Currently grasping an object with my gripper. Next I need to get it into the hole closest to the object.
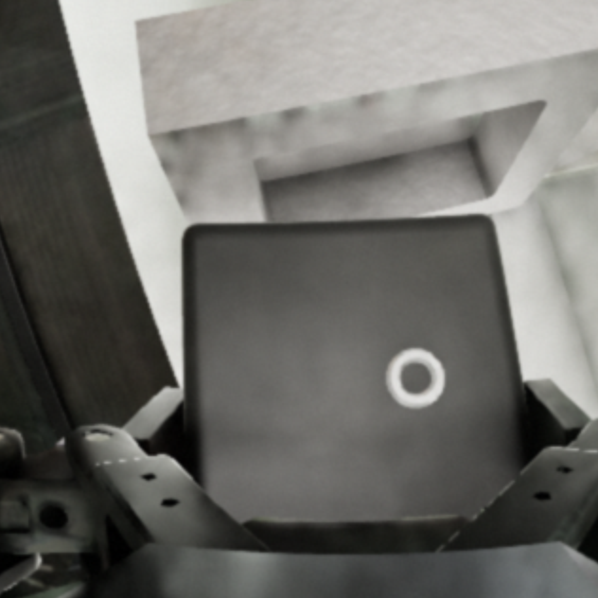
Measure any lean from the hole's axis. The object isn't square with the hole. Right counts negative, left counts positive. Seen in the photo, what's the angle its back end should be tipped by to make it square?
-7°
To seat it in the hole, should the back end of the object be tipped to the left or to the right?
right
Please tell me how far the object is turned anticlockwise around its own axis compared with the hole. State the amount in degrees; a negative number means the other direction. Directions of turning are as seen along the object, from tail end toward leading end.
-8
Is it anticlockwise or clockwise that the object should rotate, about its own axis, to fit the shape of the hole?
anticlockwise
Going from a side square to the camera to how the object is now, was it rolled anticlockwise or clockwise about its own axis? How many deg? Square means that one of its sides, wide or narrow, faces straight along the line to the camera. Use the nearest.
11° clockwise
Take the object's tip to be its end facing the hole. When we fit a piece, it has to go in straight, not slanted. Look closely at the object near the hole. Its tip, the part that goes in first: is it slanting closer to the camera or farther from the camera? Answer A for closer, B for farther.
B
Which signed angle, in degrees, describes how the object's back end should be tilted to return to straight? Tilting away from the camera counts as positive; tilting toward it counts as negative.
+4°
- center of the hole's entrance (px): [394, 183]
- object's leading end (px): [327, 264]
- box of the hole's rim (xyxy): [247, 95, 560, 248]
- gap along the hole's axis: 17.6 mm
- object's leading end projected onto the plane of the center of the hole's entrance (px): [313, 204]
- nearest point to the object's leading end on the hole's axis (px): [411, 242]
